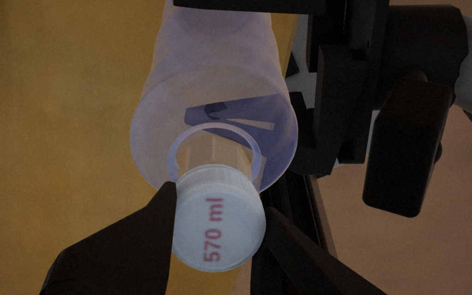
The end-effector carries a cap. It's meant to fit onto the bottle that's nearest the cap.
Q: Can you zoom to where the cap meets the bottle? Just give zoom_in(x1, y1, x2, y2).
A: zoom_in(150, 130, 290, 270)
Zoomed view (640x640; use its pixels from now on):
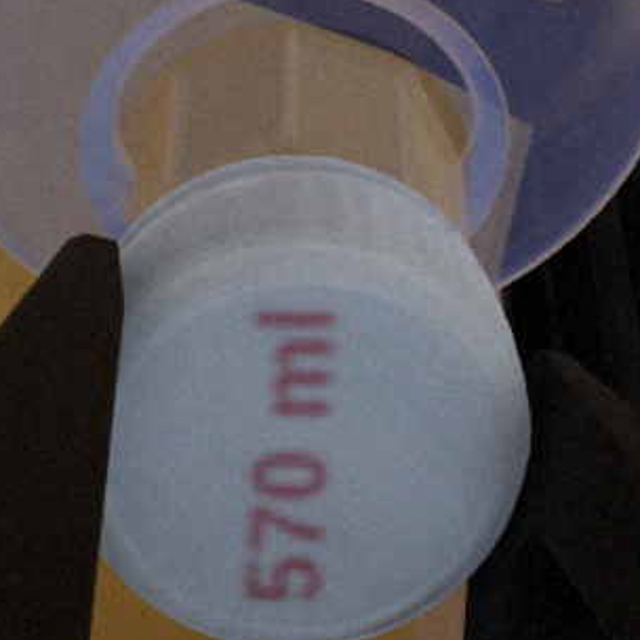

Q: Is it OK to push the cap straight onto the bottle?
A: Not yet. Swing the cap's rear end 2.8 degrees to the left and 14.0 degrees further from the camera, pivoting on its leading end. Shift the cap 0.18 cm nearer to the camera. Then guide it straight on.
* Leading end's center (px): (290, 342)
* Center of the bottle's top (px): (295, 274)
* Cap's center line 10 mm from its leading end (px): (296, 403)
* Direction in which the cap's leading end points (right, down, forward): [-0.08, -0.34, 0.94]
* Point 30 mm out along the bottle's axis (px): (290, 549)
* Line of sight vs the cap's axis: 26.6 degrees
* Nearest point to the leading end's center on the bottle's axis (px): (294, 324)
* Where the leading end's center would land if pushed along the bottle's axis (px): (291, 292)
